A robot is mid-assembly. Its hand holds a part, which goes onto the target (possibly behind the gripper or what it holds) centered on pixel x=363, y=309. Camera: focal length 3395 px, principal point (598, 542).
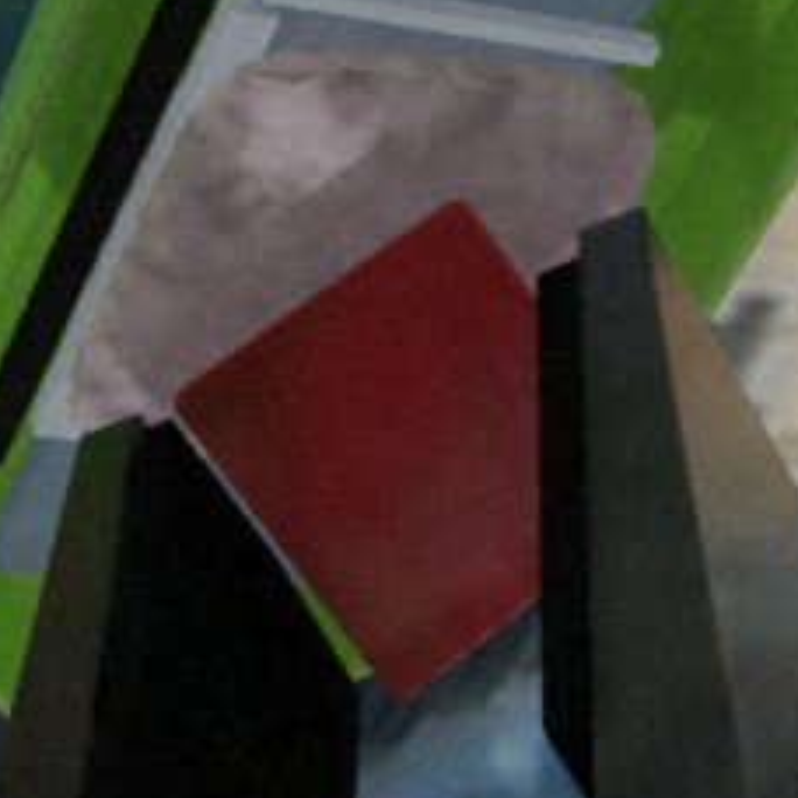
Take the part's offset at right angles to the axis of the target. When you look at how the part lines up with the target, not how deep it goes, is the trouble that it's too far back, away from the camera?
Yes
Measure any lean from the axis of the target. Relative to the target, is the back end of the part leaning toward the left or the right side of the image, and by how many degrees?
Toward the left side, 14 degrees
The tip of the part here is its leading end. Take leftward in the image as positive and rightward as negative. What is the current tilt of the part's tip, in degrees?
-14°
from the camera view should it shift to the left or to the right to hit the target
to the left
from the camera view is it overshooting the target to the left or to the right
to the right
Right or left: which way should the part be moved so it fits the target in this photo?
left
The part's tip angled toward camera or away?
away
